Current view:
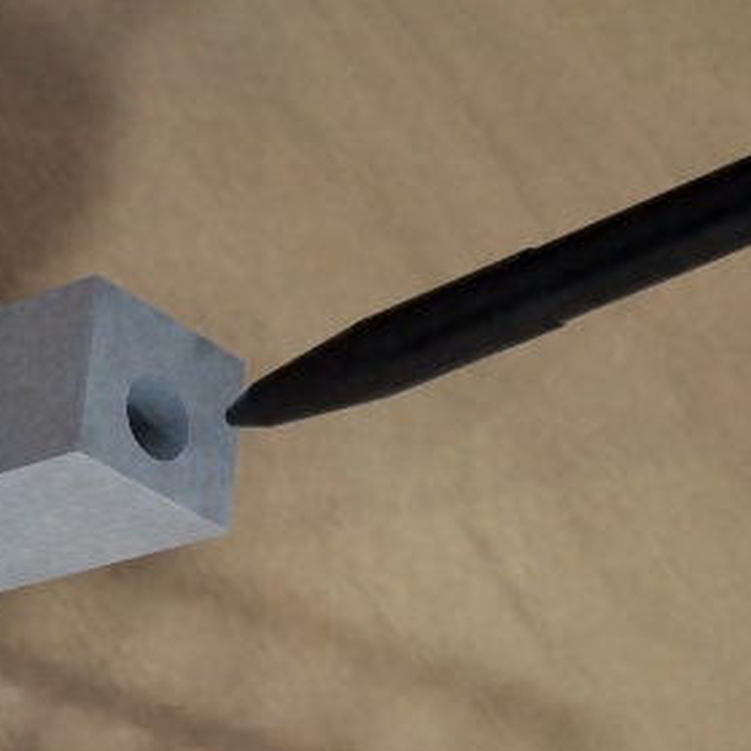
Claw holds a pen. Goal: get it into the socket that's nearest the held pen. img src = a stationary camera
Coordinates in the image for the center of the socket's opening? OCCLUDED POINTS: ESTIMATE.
(158, 416)

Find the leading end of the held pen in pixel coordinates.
(229, 418)

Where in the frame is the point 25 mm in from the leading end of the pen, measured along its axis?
(415, 341)

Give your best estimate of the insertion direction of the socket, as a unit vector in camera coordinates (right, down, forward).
[-0.74, 0.24, 0.62]

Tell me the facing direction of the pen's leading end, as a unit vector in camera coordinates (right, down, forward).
[-0.72, 0.33, 0.61]

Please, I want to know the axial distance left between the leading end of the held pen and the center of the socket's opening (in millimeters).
9.7

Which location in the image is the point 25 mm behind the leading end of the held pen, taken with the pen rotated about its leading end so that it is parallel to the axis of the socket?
(421, 363)

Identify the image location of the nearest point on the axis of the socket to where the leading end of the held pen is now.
(226, 396)

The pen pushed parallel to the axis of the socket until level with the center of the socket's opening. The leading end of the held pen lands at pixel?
(160, 438)

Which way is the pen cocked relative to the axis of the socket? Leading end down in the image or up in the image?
Down

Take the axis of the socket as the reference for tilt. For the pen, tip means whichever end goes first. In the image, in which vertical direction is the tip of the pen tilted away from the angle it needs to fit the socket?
Down
